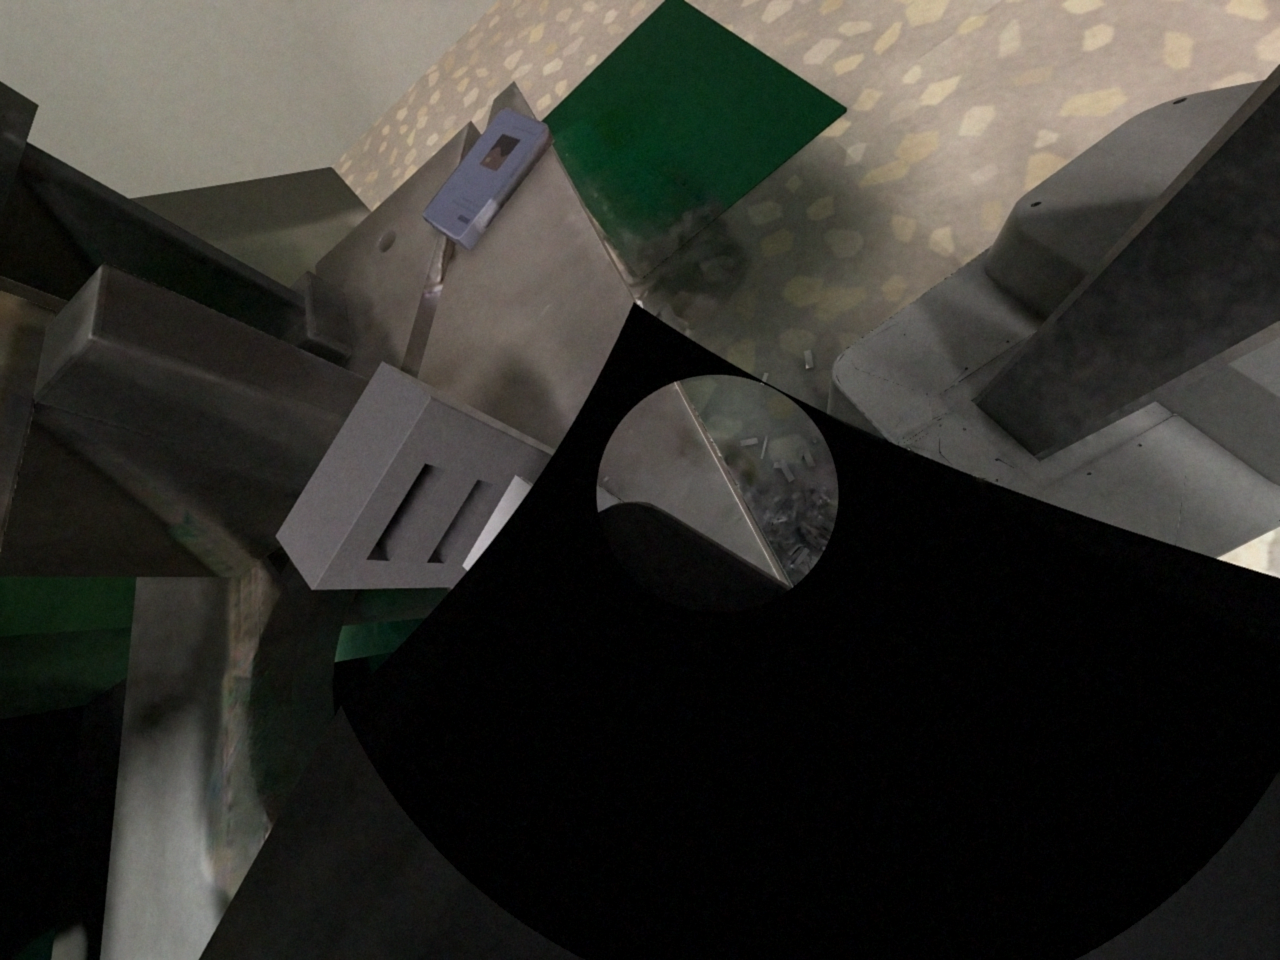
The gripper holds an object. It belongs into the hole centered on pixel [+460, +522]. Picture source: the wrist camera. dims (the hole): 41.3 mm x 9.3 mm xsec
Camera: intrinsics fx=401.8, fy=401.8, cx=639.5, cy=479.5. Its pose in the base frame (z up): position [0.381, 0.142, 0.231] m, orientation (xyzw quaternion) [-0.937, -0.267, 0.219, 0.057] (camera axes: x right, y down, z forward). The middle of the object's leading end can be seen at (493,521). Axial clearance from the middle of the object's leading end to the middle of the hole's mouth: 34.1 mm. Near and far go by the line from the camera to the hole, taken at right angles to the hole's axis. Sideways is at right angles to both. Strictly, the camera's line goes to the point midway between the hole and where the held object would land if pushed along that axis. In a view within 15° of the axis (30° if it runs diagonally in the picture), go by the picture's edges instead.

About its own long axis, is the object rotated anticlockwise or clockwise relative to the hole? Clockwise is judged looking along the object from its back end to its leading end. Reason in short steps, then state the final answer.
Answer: Across its leading end, its midline runs from (466,565) to (519,476)
Matched to the hole, that would run from (465,565) to (520,476)
So it's rolled about 2° anticlockwise
=> anticlockwise

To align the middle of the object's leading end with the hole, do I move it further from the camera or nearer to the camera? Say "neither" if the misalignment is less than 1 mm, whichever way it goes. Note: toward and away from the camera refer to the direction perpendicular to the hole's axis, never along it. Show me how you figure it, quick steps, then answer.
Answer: Leading end at (493,521), hole at (460,522)
Gap along the axis ≈ 34.1 mm
Pushed straight in, it lands at (439,474)
Its miss has a component of 50.2 px nearer to the camera
Scale that way ≈ 1.81 px/mm
Offset = 50.2 / 1.81 = 27.7 mm
=> further

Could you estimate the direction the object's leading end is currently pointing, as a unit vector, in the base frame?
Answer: [-1.00, 0.01, 0.02]

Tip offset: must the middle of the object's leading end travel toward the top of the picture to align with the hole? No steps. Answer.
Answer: no

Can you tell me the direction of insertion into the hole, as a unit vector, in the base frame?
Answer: [-1.00, 0.00, 0.00]

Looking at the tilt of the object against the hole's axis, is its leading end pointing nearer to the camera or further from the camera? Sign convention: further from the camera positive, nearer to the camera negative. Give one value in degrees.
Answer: -1

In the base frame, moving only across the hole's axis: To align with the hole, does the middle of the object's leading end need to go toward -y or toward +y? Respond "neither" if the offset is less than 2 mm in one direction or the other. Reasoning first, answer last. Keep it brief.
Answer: Move toward the bottom of the picture ≈ 8.1 mm, along [0.00, -0.92, 0.38]
Move further from the camera ≈ 27.8 mm, along [0.00, -0.38, -0.92]
y: 8.1 × -0.92 + 27.8 × -0.38 = -18.0 mm
=> -y

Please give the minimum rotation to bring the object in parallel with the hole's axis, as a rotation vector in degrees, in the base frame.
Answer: [0, -1, 0]

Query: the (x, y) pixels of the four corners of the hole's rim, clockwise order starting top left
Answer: (477,479), (493,483), (444,563), (426,562)

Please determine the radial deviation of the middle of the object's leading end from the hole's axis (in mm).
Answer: 28.9
